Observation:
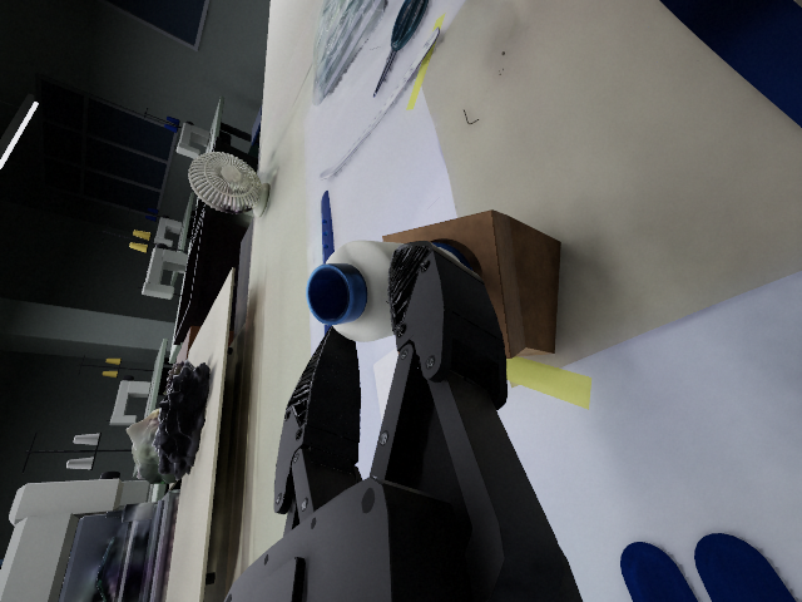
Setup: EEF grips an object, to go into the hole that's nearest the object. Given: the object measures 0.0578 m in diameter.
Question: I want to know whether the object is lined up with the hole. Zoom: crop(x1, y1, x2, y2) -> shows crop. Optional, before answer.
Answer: crop(250, 160, 530, 440)
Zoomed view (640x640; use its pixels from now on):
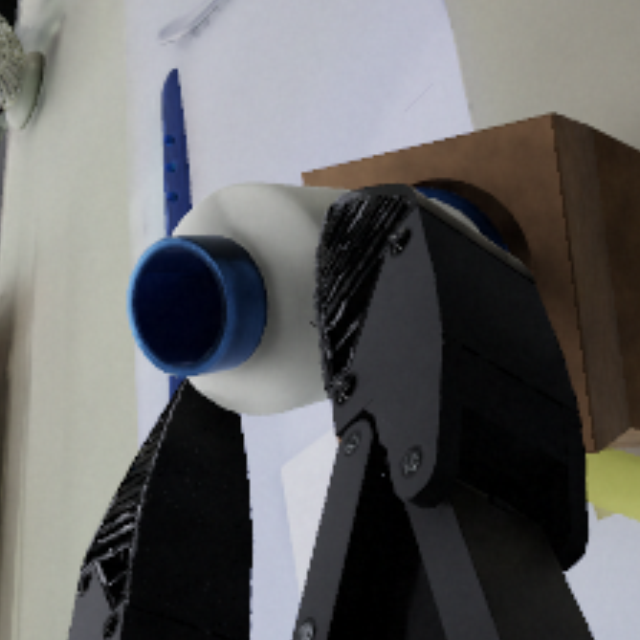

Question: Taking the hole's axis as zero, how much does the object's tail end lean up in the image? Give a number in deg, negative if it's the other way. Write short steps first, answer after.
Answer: Leading end at (426, 282)
50 mm back along its center line: (339, 292)
If it were straight, that would be at (340, 291)
The difference has a component of 0.6 px down in the image
At about 3.84 px/mm, that's 0.6 / 3.84 = 0.2 mm
Its tail end leans asin(0.2 / 50) = 0° that way
Final answer: 0

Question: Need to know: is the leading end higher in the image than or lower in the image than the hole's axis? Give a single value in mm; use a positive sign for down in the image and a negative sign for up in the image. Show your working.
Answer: Leading end at (426, 282), hole at (437, 279)
Gap along the axis ≈ 2.7 mm
Pushed straight in, it lands at (429, 282)
Its miss has a component of 2.0 px down in the image
Scale that way ≈ 3.22 px/mm
Offset = 2.0 / 3.22 = 0.6 mm
Final answer: 0.6

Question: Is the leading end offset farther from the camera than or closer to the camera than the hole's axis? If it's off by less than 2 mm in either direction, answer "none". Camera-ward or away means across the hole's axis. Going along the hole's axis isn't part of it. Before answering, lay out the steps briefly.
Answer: Leading end at (426, 282), hole at (437, 279)
Gap along the axis ≈ 2.7 mm
Pushed straight in, it lands at (429, 282)
Its miss has a component of 8.2 px farther from the camera
Scale that way ≈ 2.91 px/mm
Offset = 8.2 / 2.91 = 2.8 mm
Final answer: Farther

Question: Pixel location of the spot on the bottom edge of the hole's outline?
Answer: (447, 378)

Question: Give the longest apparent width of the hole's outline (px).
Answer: 199 px

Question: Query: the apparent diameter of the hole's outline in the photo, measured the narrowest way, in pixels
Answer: 180 px

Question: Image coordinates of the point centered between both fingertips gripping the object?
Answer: (277, 289)

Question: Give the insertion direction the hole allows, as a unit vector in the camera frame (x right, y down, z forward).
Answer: [0.53, -0.08, 0.85]

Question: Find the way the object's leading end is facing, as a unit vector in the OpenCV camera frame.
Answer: [0.53, -0.09, 0.84]

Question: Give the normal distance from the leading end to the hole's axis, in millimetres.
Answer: 2.9 mm
